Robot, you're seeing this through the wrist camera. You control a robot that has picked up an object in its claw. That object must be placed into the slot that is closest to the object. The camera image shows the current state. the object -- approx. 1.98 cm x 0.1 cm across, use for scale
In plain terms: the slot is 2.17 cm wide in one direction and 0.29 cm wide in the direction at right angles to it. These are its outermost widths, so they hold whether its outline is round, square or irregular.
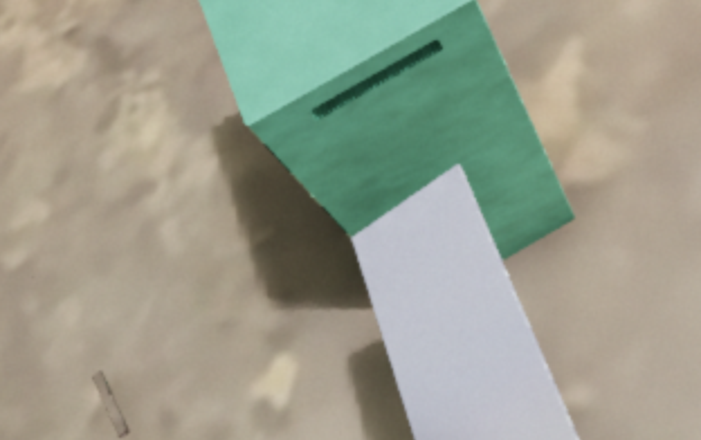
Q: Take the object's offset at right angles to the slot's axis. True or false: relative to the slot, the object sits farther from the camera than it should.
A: True
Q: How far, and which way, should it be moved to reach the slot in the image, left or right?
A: 4 mm right
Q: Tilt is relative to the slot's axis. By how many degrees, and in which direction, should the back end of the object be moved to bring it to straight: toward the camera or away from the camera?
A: 1.8°, away from the camera
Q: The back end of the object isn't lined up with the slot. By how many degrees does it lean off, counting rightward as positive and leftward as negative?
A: -4.4°
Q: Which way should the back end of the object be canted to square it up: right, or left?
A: It should be canted right.
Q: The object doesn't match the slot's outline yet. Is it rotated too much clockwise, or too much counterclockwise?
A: It's rotated too much counterclockwise.
